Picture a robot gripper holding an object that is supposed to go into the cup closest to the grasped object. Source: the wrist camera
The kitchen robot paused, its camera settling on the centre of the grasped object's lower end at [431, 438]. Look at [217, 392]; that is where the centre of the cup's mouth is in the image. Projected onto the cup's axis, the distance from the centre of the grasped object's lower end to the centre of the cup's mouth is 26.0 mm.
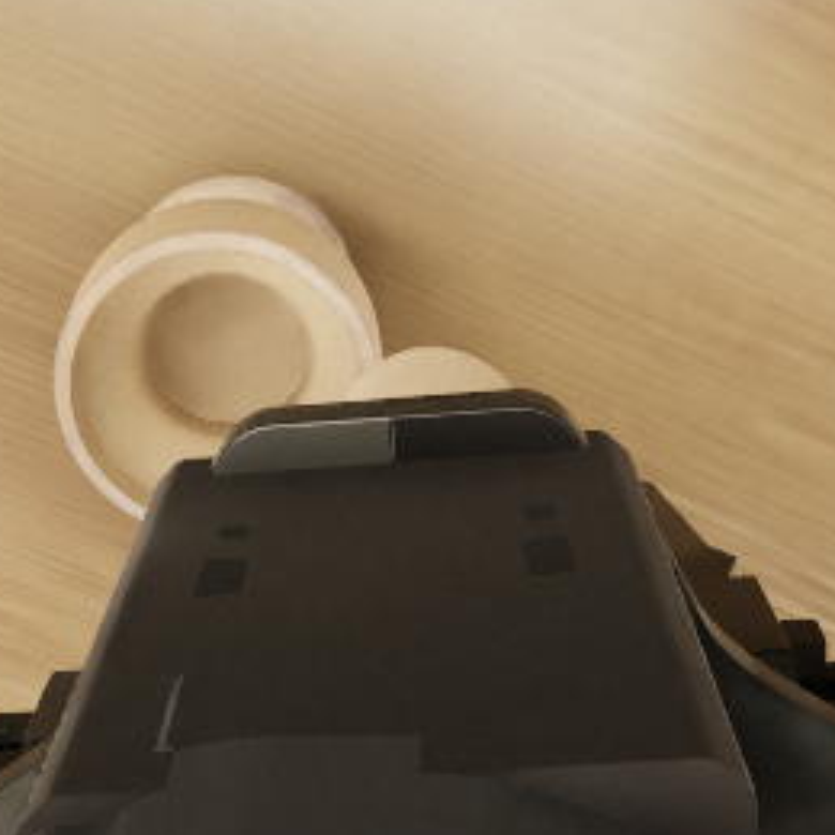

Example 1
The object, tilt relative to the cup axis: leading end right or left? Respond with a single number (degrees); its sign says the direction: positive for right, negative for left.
4

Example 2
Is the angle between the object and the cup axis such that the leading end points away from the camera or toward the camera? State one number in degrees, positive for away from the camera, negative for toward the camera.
-1

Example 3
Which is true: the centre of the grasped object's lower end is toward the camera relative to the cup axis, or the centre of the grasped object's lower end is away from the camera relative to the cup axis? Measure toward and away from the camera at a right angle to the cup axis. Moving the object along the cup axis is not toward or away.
Toward

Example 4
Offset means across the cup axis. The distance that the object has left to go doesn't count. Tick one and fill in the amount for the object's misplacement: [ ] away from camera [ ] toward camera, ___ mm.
Toward camera, 2.4 mm
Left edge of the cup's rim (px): [70, 391]
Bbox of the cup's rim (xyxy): [71, 250, 361, 525]
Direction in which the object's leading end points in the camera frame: [0.05, -0.37, 0.93]
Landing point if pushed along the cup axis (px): [419, 377]
